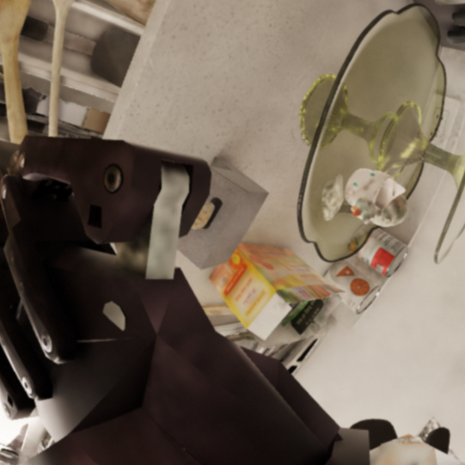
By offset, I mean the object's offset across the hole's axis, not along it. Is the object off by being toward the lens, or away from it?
Toward the lens, 7.5 mm.
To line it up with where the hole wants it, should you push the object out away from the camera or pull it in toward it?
Push out
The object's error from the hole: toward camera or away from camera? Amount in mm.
Toward camera, 7.5 mm.
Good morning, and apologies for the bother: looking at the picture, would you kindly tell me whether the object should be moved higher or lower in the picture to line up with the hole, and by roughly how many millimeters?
Higher, by 2.2 mm
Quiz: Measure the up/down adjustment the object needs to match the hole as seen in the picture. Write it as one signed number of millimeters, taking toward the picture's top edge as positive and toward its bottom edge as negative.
+2.2 mm
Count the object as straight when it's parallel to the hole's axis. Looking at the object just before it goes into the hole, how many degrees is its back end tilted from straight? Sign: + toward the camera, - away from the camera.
-6°
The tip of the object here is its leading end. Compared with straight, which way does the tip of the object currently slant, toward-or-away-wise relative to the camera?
Toward the camera
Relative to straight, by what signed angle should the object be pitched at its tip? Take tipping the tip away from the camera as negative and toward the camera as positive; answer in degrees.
-6°
